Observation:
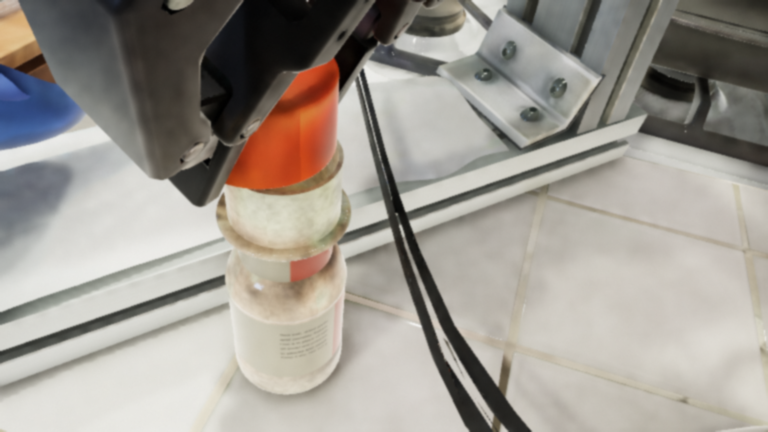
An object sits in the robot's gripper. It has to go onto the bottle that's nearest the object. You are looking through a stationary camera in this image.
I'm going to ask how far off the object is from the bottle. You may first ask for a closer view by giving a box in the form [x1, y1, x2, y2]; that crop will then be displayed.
[110, 60, 440, 390]
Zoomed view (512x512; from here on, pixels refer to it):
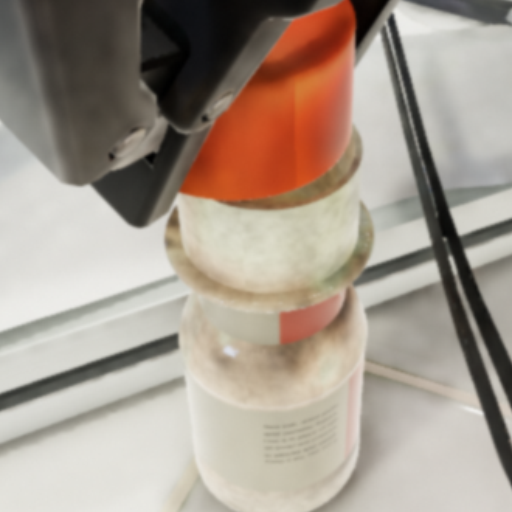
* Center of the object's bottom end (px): (238, 125)
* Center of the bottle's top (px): (268, 145)
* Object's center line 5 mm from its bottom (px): (236, 103)
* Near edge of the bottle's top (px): (272, 210)
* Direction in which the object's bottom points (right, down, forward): [-0.08, 0.71, 0.70]
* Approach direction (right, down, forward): [-0.09, 0.71, 0.70]
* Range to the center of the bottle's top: 19.3 cm
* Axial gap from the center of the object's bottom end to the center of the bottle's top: 0.9 cm
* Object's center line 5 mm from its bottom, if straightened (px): (236, 104)
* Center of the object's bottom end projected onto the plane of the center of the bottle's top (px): (240, 162)
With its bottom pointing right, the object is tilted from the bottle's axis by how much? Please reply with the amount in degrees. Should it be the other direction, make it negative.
0
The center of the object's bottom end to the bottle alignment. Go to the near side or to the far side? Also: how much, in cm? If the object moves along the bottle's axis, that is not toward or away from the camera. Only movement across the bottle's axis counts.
Far side, 0.5 cm
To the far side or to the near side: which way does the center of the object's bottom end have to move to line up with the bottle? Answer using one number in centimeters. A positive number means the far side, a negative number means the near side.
0.5
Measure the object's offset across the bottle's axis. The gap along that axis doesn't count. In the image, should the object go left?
No
